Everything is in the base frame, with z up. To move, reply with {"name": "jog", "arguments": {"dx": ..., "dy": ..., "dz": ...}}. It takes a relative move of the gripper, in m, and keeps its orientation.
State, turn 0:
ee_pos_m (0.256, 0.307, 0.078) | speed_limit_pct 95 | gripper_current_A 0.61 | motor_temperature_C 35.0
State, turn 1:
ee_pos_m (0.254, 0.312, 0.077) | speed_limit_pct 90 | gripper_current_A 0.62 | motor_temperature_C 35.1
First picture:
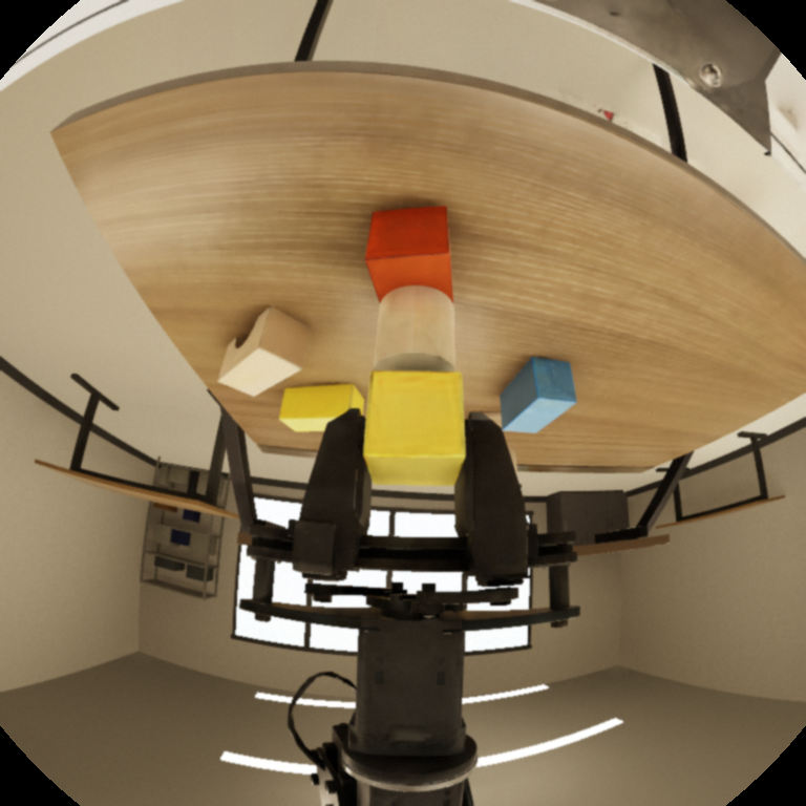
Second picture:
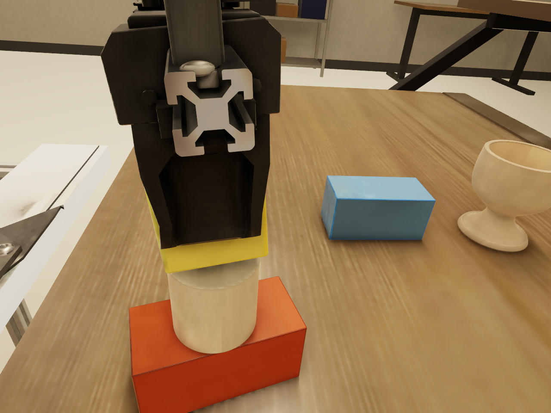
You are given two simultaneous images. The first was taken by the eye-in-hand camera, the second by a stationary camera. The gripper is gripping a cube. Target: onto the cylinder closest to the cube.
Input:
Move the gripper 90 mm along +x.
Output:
{"name": "jog", "arguments": {"dx": 0.090, "dy": 0.000, "dz": 0.000}}
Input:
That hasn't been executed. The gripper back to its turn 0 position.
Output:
{"name": "jog", "arguments": {"dx": 0.002, "dy": -0.005, "dz": 0.001}}
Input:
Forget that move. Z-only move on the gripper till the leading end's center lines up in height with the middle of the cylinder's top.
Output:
{"name": "jog", "arguments": {"dx": 0.000, "dy": 0.000, "dz": -0.008}}
